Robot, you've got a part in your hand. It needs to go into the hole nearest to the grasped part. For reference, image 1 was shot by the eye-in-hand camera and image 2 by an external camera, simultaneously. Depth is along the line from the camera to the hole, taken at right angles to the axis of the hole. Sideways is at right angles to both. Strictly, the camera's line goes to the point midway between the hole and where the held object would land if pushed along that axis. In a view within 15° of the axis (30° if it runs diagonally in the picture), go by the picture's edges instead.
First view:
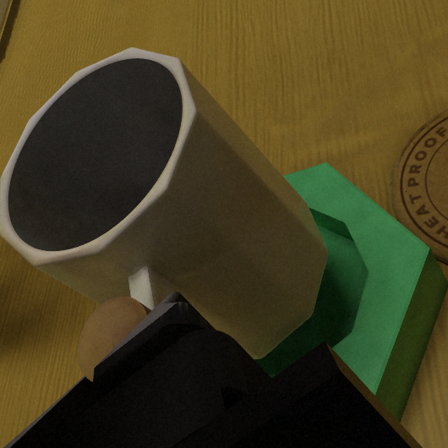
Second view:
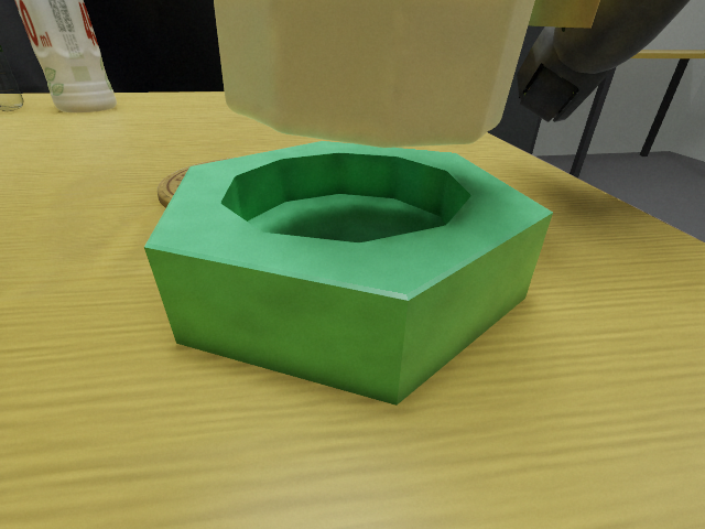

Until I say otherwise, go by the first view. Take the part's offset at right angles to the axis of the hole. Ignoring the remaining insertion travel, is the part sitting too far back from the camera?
No.
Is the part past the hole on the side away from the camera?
No
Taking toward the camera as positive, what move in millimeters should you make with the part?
-1.1 mm
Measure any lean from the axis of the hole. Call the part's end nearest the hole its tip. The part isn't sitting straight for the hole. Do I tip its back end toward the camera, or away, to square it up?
Away
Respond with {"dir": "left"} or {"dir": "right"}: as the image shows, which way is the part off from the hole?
{"dir": "left"}
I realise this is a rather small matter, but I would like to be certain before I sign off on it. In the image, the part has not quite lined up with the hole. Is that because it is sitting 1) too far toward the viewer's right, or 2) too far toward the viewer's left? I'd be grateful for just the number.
2
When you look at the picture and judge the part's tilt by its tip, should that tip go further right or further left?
The tip should go further left.
